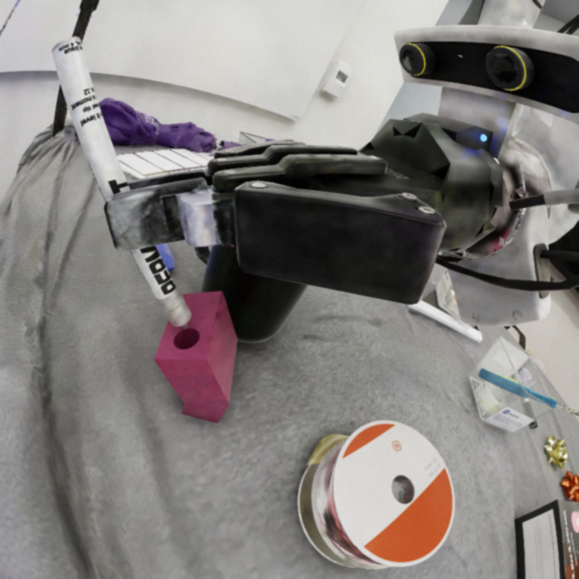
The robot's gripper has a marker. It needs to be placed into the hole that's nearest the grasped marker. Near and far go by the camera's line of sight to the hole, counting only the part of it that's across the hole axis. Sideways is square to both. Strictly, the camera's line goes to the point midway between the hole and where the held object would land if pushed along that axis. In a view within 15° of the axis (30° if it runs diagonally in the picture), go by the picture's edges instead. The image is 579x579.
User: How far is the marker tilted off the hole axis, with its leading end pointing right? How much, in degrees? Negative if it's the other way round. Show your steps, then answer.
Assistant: Leading end at (187, 327)
50 mm back along its center line: (142, 248)
If it were straight, that would be at (152, 243)
The difference has a component of 11.2 px left
At about 2.36 px/mm, that's 11.2 / 2.36 = 4.7 mm
Its back end leans asin(4.7 / 50) = 5° that way, so its leading end points right
=> 5
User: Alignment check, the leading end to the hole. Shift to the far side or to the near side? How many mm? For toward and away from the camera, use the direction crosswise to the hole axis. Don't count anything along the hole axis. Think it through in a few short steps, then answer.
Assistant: Leading end at (187, 327), hole at (186, 338)
Gap along the axis ≈ 2.3 mm
Pushed straight in, it lands at (188, 331)
Its miss has a component of 6.0 px to the far side
Scale that way ≈ 1.31 px/mm
Offset = 6.0 / 1.31 = 4.6 mm
=> 4.6 mm to the near side
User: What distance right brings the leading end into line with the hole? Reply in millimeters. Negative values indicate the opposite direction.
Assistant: -2.6
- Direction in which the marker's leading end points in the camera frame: [0.16, 0.73, 0.66]
